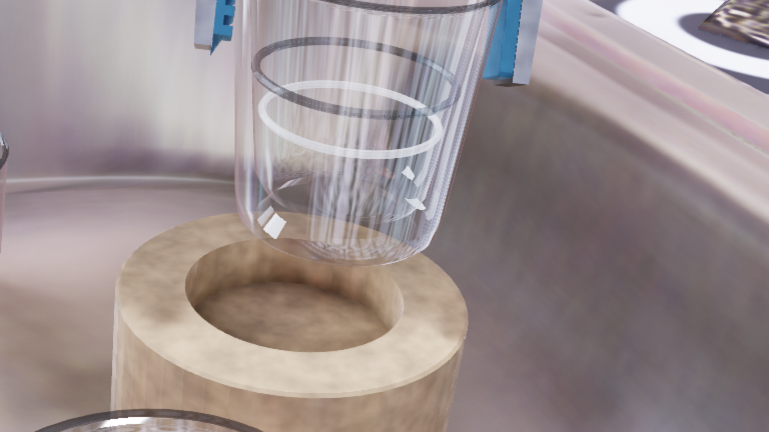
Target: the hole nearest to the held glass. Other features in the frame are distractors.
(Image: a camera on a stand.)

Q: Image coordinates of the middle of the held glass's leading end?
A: (337, 219)
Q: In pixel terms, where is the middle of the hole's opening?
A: (295, 290)
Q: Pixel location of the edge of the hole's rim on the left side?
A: (186, 276)
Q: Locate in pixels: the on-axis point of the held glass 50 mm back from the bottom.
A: (365, 14)
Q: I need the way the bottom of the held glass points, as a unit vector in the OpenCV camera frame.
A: [-0.14, 0.88, 0.45]
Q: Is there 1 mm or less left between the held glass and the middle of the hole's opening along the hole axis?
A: No
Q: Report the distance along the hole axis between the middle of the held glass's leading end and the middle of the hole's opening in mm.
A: 16.3 mm
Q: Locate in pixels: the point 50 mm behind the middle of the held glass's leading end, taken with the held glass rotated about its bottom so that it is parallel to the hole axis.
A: (365, 13)
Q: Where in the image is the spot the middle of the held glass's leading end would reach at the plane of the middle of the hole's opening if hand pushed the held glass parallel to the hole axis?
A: (329, 278)
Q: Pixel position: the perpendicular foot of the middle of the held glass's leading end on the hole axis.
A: (303, 229)
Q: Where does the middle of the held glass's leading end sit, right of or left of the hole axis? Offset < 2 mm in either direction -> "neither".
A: Right
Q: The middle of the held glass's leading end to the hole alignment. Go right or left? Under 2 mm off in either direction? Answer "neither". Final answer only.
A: Left
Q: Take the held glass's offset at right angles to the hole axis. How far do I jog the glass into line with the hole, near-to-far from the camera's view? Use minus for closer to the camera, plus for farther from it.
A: -7.3 mm
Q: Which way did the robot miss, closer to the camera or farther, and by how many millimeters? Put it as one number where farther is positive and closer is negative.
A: +7.3 mm
